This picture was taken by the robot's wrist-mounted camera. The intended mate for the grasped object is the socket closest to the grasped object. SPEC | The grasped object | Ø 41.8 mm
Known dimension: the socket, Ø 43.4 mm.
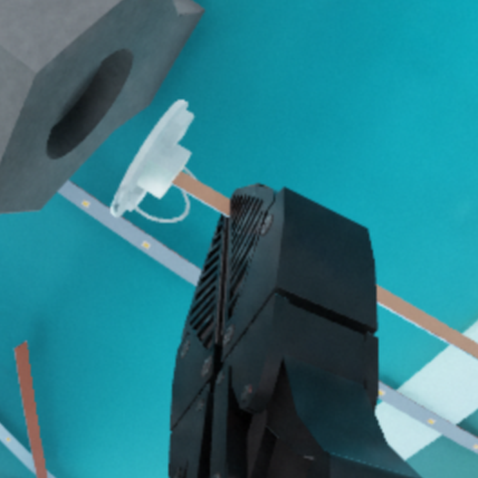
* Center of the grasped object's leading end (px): (146, 156)
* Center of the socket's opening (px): (90, 104)
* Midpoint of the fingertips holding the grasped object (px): (265, 220)
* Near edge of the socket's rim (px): (73, 91)
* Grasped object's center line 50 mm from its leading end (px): (282, 239)
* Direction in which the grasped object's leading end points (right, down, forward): [-0.85, -0.52, -0.04]
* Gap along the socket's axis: 25.1 mm
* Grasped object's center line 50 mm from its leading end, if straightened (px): (275, 252)
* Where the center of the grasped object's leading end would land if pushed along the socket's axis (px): (85, 109)

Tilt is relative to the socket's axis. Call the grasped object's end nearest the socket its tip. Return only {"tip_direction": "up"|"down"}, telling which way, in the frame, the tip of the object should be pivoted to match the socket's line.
{"tip_direction": "up"}

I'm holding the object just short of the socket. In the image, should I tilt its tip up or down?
Up

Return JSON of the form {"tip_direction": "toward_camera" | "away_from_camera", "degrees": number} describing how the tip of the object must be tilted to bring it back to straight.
{"tip_direction": "away_from_camera", "degrees": 2}

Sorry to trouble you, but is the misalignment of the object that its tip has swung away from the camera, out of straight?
No

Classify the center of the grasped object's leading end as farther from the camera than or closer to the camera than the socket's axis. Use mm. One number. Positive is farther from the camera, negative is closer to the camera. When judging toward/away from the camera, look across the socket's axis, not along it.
-1.7

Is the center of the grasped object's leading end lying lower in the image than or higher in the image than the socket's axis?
Lower

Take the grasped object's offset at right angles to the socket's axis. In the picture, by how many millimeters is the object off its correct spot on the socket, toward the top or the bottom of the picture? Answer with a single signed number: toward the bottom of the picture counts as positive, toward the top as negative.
+2.4 mm
